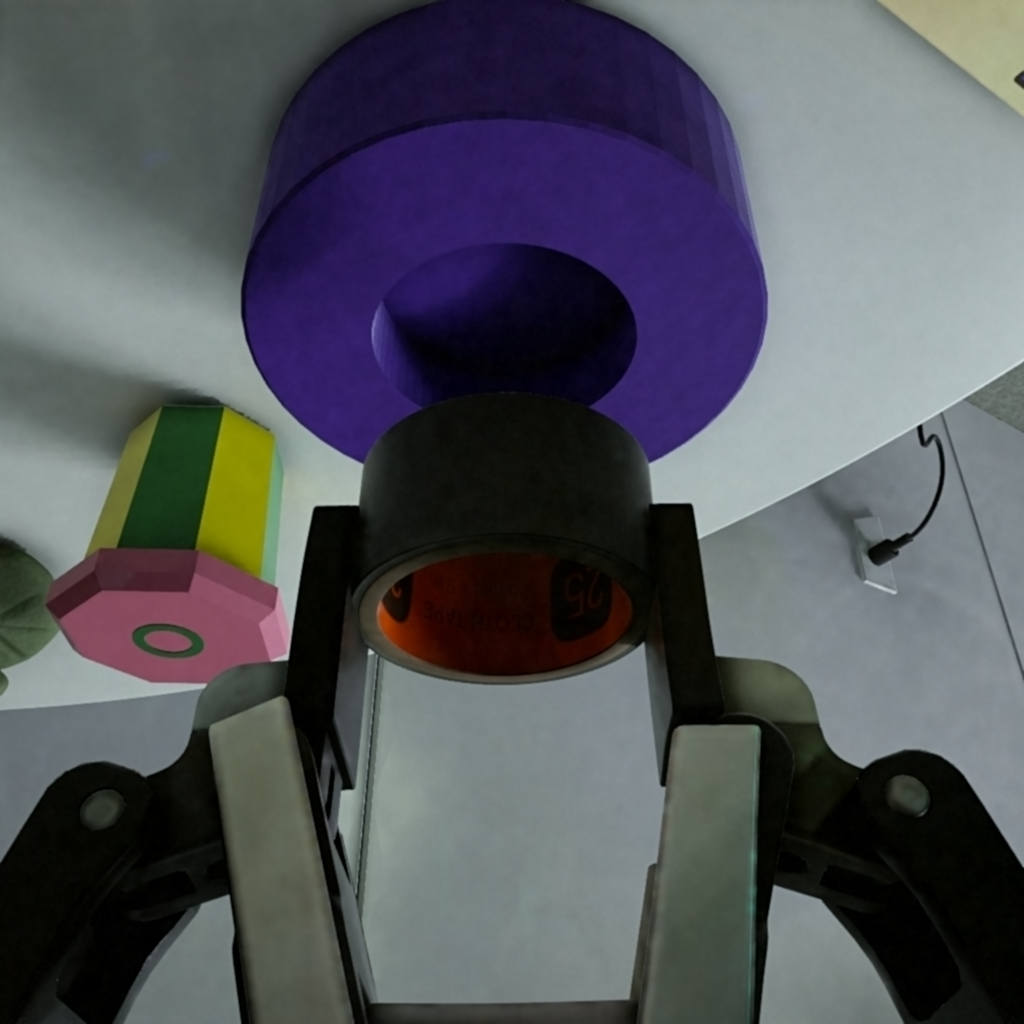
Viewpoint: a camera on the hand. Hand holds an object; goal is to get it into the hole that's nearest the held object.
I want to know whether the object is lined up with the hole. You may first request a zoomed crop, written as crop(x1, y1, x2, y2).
crop(150, 20, 770, 640)
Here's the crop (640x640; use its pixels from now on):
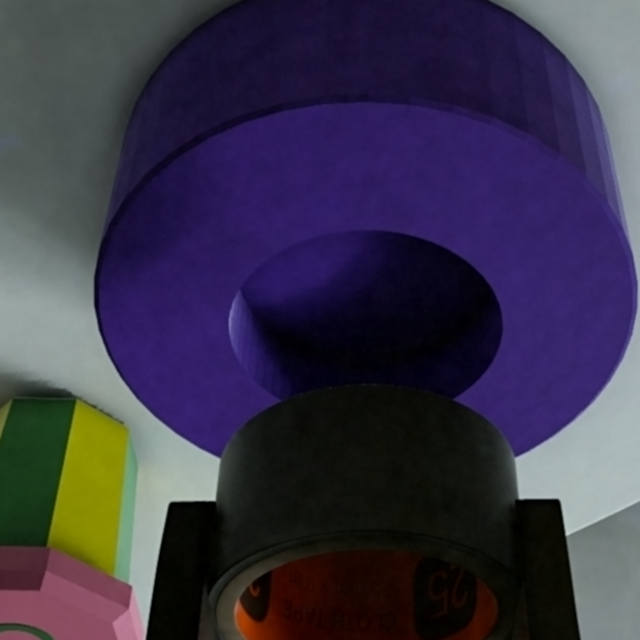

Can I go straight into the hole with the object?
Yes. It's lined up and straight, so guide it straight in.
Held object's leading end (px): (367, 478)
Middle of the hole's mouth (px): (366, 335)
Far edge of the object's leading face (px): (366, 557)
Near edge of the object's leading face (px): (368, 379)
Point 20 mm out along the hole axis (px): (365, 422)
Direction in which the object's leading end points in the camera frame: [-0.01, -0.82, 0.57]
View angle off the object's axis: 53°

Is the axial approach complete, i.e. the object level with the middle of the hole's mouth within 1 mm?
No
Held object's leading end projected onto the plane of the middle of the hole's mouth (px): (368, 334)
